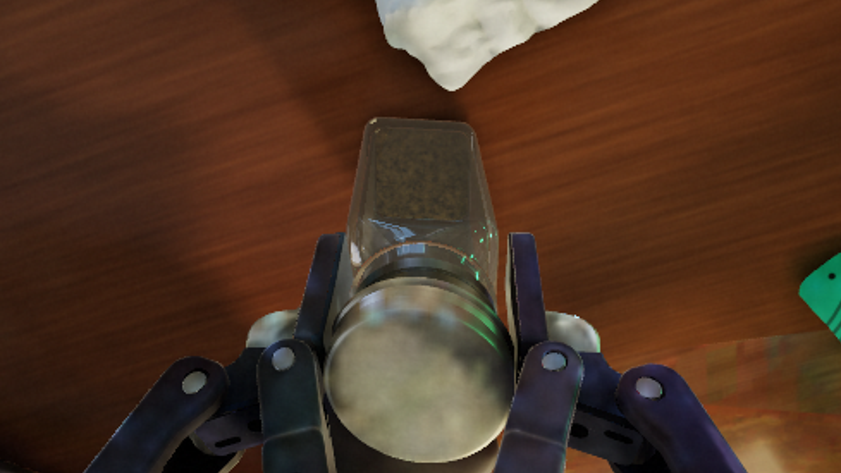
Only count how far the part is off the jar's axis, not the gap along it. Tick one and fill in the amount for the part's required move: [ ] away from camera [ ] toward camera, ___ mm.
Away from camera, 4.6 mm
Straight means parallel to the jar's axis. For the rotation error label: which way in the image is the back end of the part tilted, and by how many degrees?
Left, 5°
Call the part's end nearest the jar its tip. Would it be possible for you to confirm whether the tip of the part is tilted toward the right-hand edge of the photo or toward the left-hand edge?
It is tilted toward the right-hand edge.
